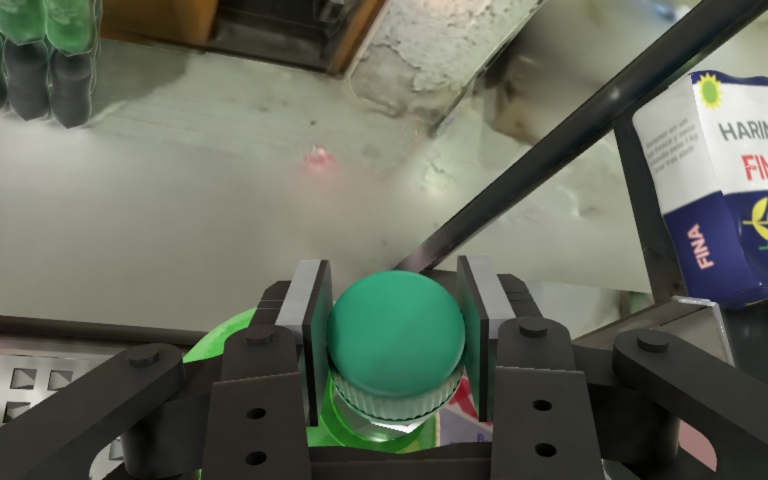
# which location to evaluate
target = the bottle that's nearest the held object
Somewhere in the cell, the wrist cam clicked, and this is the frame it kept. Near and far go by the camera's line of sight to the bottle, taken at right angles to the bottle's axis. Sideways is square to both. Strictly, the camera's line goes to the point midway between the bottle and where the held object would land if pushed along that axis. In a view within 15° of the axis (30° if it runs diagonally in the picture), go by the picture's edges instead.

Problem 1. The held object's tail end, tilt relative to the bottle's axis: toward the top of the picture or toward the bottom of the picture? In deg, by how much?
Up, 18°
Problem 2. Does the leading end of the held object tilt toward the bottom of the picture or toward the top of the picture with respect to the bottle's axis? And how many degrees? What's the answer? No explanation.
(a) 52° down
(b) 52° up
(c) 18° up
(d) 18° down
d
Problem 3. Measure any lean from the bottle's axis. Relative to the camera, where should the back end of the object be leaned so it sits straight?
Away from the camera
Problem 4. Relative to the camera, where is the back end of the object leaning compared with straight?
Toward the camera
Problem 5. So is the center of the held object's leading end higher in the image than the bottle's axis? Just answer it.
Yes
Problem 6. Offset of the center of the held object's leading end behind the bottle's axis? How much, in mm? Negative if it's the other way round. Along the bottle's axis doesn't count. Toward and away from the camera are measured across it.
-4
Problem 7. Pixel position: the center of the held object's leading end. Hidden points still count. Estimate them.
(396,358)
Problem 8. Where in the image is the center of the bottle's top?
(397,380)
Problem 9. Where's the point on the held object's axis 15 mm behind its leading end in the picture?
(395,332)
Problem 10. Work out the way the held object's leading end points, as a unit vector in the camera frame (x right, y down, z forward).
[0.03, 0.53, 0.85]
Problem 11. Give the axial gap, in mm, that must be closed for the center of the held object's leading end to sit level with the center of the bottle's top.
12 mm
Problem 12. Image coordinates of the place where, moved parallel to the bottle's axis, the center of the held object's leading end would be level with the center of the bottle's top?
(376,370)
